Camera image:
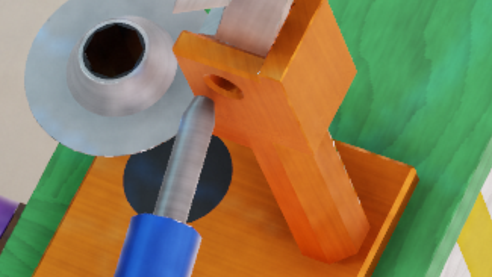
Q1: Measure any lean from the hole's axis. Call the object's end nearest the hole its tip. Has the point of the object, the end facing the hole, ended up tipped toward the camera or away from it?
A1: Toward the camera
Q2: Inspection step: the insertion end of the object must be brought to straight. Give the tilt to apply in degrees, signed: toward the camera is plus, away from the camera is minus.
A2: -3°
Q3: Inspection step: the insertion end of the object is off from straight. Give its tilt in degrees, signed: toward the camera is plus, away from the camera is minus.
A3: 3°
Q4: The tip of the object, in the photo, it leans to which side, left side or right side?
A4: left
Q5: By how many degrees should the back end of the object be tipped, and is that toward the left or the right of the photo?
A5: 10°, toward the left.
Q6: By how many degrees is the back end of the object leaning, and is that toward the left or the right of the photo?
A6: 10°, toward the right.
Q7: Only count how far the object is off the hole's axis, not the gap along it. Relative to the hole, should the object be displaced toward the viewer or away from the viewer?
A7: Toward the viewer
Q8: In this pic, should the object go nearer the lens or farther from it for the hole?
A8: Nearer
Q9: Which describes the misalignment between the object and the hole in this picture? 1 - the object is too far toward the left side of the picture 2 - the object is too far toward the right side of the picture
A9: 1
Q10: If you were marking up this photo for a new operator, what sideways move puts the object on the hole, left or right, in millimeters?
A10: Right, 2.0 mm
